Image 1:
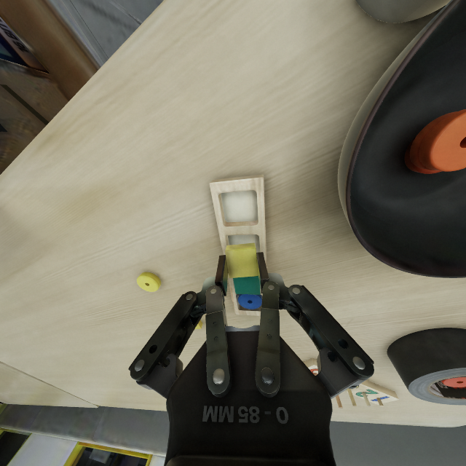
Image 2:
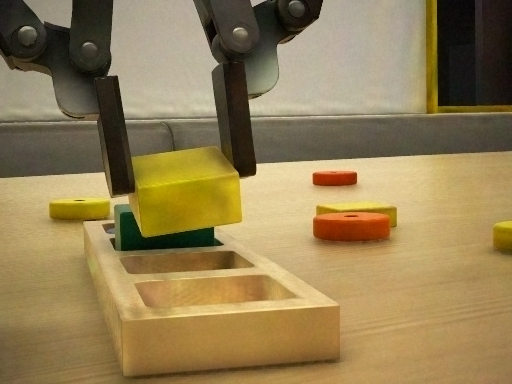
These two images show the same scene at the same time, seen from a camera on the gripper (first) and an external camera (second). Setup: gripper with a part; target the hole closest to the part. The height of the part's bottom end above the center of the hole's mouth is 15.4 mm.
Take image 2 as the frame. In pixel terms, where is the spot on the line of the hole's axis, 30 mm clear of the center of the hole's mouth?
[181, 169]
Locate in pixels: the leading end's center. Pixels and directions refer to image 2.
[184, 214]
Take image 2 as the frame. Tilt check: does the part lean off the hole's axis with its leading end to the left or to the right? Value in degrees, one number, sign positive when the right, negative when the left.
3.7
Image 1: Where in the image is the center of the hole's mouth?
[243, 248]
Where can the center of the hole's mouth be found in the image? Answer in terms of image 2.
[184, 261]
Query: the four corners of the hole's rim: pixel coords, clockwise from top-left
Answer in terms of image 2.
[117, 256], [233, 249], [257, 267], [127, 274]
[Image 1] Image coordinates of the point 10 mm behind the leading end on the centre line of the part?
[242, 260]
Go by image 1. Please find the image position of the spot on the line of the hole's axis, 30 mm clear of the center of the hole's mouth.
[241, 265]
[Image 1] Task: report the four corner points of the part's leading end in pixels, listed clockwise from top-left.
[226, 245], [254, 242], [257, 268], [230, 270]
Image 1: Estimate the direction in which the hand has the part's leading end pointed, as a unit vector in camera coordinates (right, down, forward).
[0.06, -0.28, 0.96]
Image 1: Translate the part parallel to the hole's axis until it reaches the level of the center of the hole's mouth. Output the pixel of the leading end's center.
[243, 249]
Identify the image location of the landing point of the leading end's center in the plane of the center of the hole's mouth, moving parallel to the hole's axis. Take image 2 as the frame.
[185, 261]
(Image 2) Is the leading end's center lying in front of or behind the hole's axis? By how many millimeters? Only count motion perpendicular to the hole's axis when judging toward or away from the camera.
0.4 mm behind
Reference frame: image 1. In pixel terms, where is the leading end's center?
[242, 257]
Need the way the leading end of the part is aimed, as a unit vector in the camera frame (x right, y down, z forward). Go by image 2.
[0.07, 0.94, 0.33]
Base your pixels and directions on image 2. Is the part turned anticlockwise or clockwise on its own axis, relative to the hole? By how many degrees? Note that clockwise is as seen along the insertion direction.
1.4 degrees anticlockwise
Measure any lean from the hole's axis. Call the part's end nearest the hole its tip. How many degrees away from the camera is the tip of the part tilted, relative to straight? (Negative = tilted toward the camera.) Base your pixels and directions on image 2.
14.4°
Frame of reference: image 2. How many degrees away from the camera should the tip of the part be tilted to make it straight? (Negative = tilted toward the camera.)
-14.4°
